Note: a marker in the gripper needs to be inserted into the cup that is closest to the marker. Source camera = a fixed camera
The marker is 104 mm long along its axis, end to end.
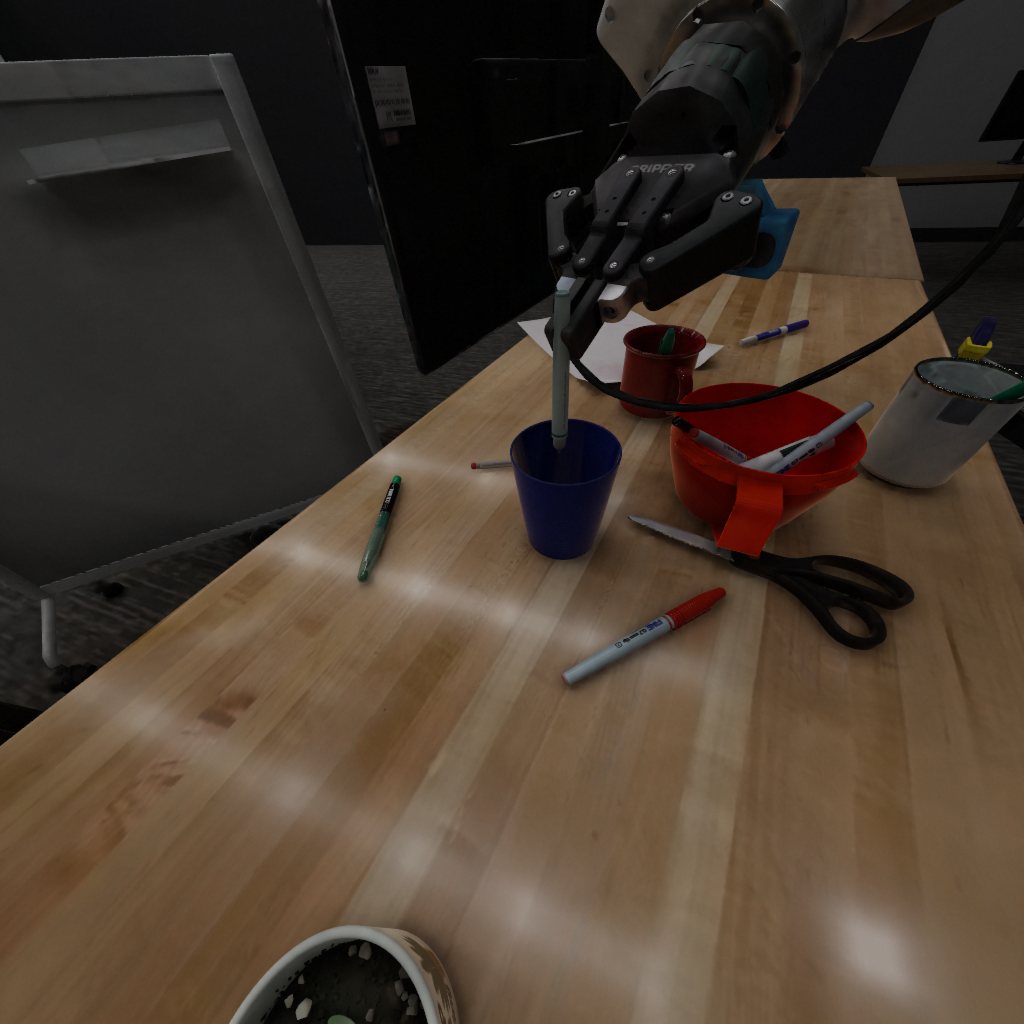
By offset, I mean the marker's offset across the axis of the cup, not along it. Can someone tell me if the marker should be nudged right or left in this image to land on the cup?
It should be nudged right.
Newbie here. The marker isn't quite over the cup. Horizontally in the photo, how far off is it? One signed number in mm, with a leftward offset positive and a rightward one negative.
+4.2 mm
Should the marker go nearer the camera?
No
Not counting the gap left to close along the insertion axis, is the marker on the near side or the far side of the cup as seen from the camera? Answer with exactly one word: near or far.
near
